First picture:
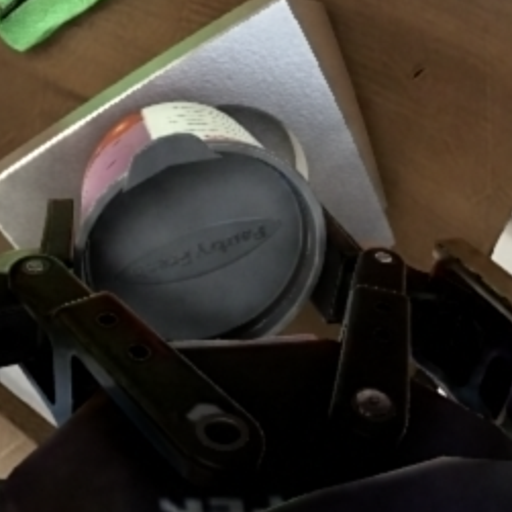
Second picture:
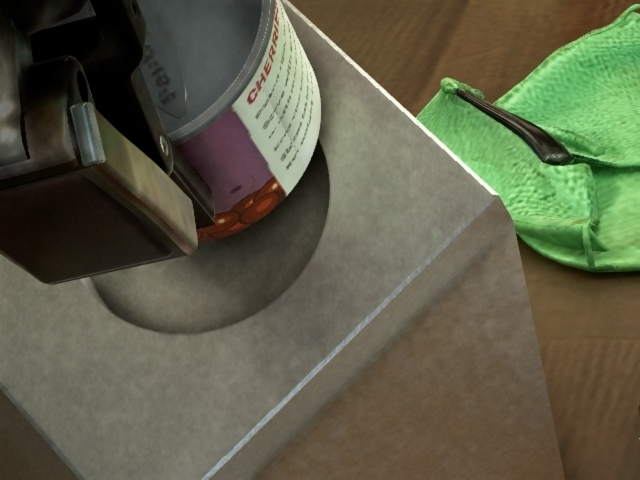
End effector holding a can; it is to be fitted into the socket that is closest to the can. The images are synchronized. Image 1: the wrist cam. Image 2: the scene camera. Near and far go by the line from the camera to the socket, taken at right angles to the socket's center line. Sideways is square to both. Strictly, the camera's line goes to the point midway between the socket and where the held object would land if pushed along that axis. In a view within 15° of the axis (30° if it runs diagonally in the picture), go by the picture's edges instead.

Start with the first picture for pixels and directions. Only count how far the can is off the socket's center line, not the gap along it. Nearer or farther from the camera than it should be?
nearer
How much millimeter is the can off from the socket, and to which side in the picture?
14 mm to the left
